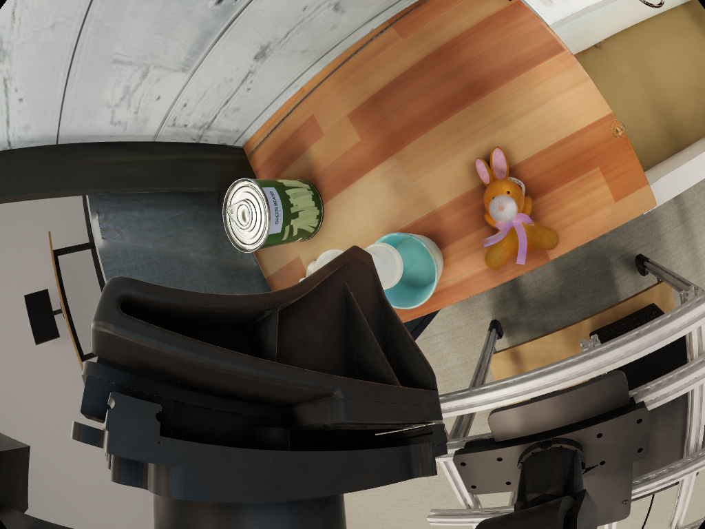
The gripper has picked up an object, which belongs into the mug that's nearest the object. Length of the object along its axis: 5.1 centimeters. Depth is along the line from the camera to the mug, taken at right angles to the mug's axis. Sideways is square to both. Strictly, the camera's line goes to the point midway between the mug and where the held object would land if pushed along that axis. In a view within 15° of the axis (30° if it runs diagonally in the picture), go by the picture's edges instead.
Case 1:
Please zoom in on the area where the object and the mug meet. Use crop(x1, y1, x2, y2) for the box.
crop(320, 160, 520, 360)
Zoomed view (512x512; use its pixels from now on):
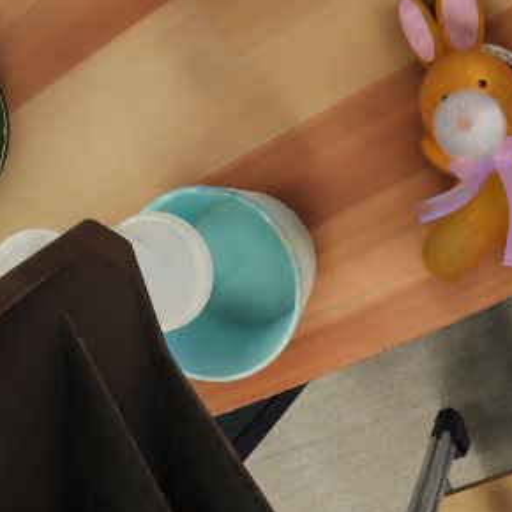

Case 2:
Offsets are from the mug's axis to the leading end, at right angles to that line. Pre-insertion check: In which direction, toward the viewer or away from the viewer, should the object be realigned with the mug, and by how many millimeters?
Away from the viewer, 8.0 mm

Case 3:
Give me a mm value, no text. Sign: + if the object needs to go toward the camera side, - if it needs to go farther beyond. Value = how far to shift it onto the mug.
-8.0
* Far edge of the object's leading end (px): (114, 294)

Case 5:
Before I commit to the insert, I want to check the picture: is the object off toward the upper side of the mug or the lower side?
It's off toward the upper side in the picture.

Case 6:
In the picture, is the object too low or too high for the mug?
It's too high in the picture.
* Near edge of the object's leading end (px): (207, 245)
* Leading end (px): (159, 270)
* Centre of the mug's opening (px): (203, 286)
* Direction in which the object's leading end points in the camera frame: [0.54, -0.13, 0.83]
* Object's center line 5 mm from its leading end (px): (150, 273)

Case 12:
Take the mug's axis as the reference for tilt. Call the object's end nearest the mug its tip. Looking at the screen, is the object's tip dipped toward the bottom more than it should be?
Yes
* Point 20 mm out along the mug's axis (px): (175, 303)
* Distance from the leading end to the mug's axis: 12.2 mm
